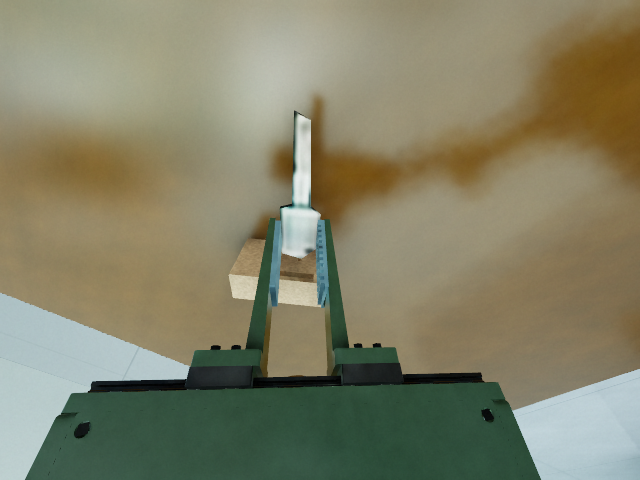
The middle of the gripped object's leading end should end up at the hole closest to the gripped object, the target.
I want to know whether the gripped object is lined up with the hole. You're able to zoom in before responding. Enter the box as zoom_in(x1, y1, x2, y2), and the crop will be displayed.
zoom_in(210, 160, 380, 330)
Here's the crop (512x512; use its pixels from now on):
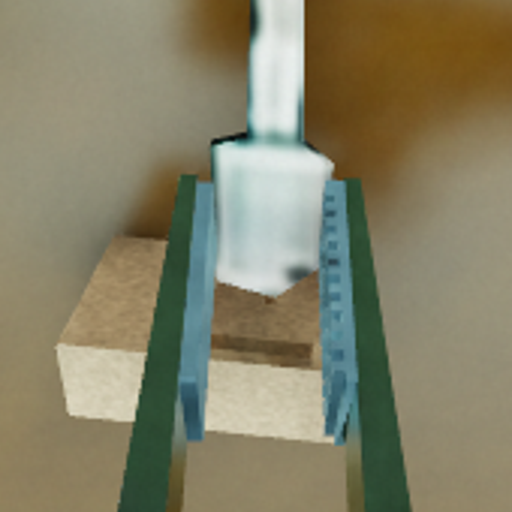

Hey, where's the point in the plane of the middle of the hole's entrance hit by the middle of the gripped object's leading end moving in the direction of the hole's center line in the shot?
(266, 346)

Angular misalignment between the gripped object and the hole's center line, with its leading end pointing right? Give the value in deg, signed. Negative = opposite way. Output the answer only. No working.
0

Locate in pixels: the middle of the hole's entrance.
(258, 345)

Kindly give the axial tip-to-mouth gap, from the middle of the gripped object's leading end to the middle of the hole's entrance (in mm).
16.8 mm

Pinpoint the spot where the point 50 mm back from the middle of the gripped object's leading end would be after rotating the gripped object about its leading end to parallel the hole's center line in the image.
(271, 92)

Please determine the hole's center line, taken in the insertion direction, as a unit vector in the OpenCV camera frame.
[-0.06, 0.81, 0.59]

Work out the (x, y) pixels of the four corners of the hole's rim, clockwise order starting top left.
(207, 333), (313, 344), (311, 358), (203, 347)

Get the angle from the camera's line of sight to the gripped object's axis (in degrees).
50°

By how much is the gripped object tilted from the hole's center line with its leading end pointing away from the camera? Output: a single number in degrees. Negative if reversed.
0

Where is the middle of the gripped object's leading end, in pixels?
(267, 292)

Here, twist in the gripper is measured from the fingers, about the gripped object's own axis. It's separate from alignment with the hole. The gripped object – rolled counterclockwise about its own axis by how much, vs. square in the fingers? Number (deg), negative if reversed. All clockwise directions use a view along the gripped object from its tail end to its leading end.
-5

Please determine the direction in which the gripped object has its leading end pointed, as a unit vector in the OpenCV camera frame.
[-0.06, 0.81, 0.59]

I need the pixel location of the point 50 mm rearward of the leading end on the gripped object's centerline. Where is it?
(270, 91)

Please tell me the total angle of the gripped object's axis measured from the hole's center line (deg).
0°
